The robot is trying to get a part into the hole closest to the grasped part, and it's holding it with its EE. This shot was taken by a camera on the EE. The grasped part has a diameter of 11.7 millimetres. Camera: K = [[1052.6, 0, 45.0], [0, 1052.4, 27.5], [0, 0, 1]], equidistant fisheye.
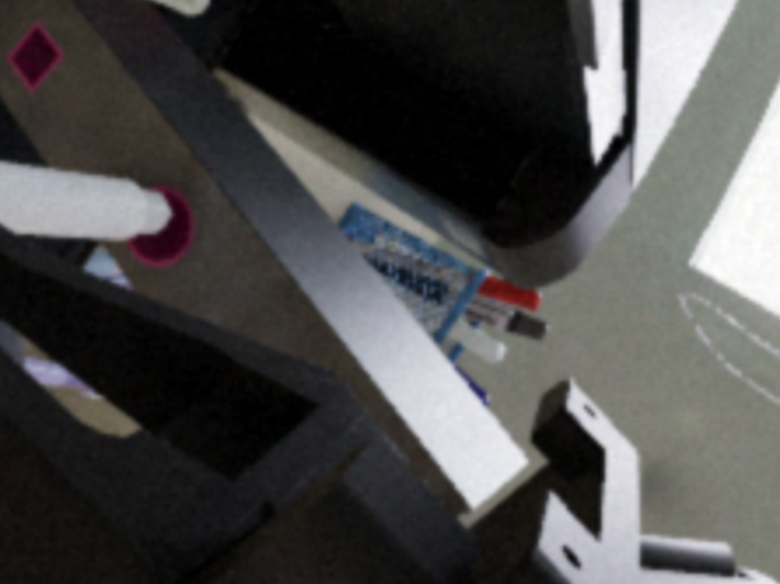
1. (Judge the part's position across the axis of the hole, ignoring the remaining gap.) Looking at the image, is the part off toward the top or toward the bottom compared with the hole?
It's off toward the top of the image.
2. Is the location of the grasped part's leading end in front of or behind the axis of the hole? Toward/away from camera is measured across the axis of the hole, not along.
In front
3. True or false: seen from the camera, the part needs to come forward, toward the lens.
False
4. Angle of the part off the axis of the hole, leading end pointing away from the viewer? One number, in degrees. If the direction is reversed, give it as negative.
0
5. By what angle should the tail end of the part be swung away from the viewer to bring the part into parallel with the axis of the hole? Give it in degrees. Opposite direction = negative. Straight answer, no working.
0
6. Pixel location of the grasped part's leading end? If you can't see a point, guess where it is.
(168, 214)
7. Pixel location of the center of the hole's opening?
(159, 226)
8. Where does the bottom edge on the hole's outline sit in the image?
(155, 261)
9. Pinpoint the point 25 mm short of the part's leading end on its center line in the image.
(101, 207)
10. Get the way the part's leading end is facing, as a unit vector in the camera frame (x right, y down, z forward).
[0.61, 0.19, 0.77]
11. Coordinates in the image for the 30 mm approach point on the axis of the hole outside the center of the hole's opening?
(75, 218)
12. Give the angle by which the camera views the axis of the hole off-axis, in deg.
31
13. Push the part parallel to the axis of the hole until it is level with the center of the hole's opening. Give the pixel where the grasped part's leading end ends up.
(171, 214)
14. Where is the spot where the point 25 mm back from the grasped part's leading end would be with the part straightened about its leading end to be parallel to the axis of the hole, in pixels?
(100, 206)
